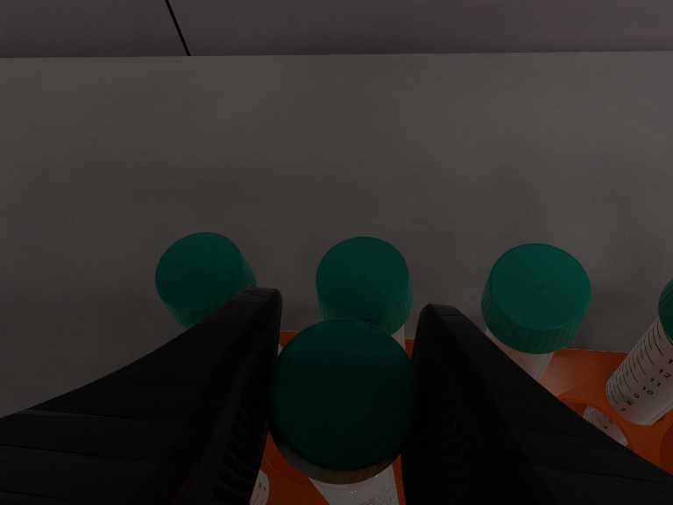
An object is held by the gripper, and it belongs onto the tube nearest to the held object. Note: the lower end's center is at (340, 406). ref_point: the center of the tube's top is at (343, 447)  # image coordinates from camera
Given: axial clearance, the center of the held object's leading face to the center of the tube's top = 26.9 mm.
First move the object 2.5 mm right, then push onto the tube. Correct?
Not yet. That move goes the wrong way. Swing the object's top 9° left and 5° up in the image, pivoting on its lower end. Shift the object 2.5 mm left. Then guide it straight on.

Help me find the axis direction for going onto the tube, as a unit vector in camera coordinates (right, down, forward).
[0.12, 0.50, 0.86]

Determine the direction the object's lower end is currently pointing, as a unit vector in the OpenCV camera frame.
[-0.04, 0.42, 0.91]

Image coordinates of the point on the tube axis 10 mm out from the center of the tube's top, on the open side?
(336, 433)

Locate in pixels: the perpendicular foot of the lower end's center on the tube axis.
(323, 404)

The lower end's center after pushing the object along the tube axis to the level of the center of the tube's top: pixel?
(356, 448)
